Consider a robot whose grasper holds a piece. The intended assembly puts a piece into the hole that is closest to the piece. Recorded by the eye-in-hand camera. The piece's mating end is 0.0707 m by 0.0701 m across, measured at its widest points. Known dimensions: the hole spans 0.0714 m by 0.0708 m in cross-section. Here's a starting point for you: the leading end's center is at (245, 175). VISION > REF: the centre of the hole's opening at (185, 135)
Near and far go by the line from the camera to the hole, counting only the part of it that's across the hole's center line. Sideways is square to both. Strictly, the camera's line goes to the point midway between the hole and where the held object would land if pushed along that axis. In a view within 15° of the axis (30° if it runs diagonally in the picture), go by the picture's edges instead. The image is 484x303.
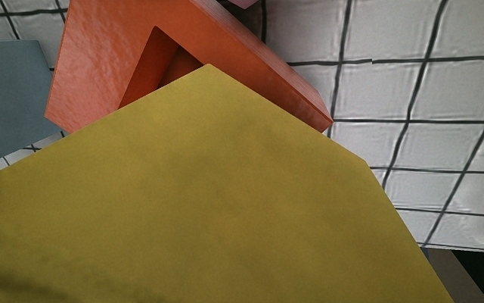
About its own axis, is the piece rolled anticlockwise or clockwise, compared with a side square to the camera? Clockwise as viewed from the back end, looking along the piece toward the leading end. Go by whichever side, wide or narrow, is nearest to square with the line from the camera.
clockwise

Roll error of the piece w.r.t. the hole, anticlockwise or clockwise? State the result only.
anticlockwise

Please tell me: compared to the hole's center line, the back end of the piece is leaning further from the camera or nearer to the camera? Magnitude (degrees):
0°

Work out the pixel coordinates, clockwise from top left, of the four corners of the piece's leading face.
(208, 61), (366, 160), (268, 247), (152, 187)

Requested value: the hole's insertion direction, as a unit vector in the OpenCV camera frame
[0.18, -0.48, 0.86]

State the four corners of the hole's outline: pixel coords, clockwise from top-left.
(154, 24), (283, 130), (206, 208), (104, 139)

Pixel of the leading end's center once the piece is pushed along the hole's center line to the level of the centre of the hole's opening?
(250, 157)

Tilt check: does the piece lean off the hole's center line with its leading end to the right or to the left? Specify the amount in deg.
left, 2°

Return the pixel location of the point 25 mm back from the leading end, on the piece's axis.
(235, 217)

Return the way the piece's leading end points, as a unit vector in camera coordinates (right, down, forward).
[0.16, -0.49, 0.85]

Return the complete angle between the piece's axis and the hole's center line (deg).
2°
